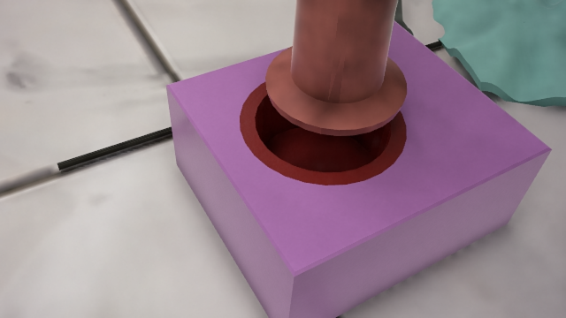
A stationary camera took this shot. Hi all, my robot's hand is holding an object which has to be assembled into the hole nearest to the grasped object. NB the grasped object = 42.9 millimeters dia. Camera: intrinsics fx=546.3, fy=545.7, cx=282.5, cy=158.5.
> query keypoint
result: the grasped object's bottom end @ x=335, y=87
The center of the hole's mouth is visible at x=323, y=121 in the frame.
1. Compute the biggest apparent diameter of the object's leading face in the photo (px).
138 px

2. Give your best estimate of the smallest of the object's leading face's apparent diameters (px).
89 px

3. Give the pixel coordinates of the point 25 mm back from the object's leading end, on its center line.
x=343, y=18

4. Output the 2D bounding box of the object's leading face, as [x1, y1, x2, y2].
[266, 46, 404, 136]

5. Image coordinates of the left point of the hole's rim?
x=256, y=111

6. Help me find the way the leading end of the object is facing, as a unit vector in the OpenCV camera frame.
[-0.03, 0.67, 0.74]

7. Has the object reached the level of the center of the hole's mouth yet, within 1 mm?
No

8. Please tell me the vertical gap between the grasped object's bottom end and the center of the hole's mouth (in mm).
12.3 mm

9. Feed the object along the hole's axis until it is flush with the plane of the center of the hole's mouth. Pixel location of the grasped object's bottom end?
x=330, y=117

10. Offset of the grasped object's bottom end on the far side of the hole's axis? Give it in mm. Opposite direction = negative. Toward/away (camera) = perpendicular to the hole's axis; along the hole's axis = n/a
2.6

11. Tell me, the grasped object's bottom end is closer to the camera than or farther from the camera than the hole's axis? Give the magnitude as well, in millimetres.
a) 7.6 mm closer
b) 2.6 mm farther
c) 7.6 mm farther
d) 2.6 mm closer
b

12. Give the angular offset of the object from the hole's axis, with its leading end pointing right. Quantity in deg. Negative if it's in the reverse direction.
1

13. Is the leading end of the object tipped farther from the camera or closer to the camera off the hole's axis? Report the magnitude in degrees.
Farther, 1°

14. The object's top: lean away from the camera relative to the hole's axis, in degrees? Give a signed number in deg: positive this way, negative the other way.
-1

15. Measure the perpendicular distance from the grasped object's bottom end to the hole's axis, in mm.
3.3 mm
